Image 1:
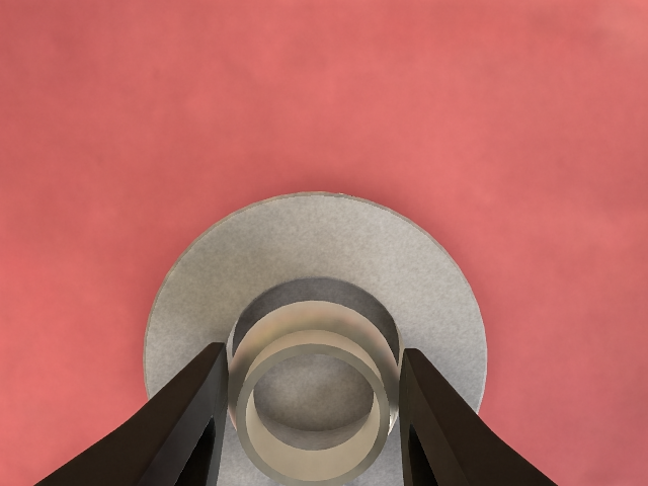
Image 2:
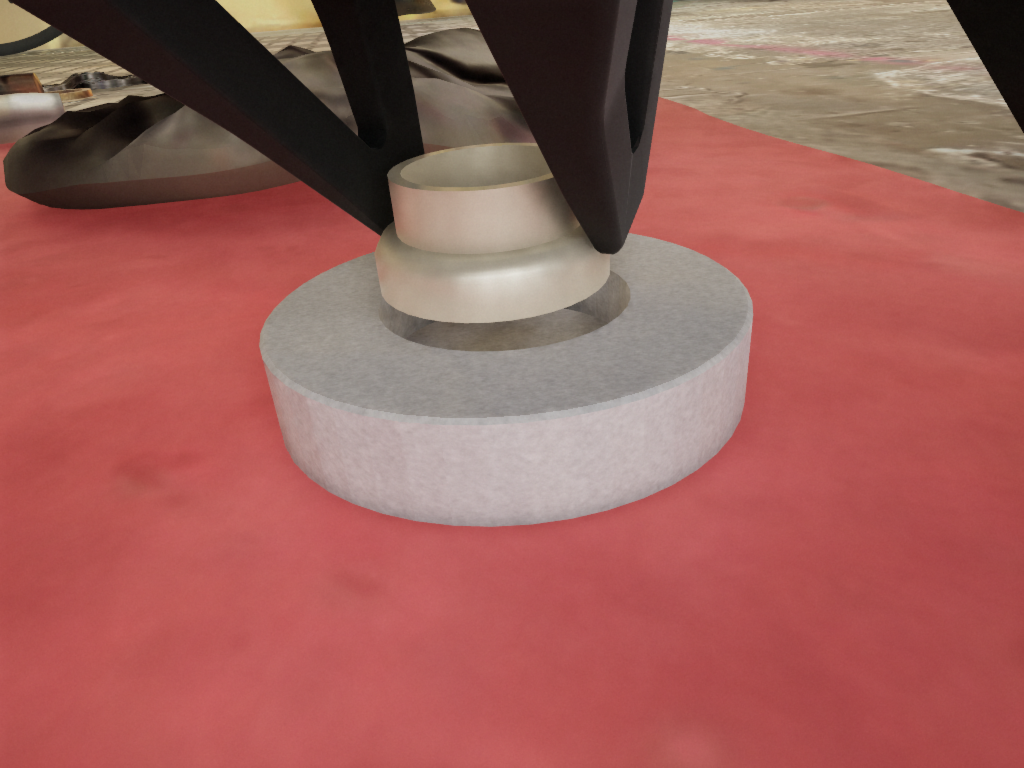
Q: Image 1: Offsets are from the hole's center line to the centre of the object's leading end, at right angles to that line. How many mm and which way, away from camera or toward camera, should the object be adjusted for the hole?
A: 2.2 mm toward the camera.
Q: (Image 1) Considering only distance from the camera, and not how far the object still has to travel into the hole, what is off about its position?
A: It is too far from the camera
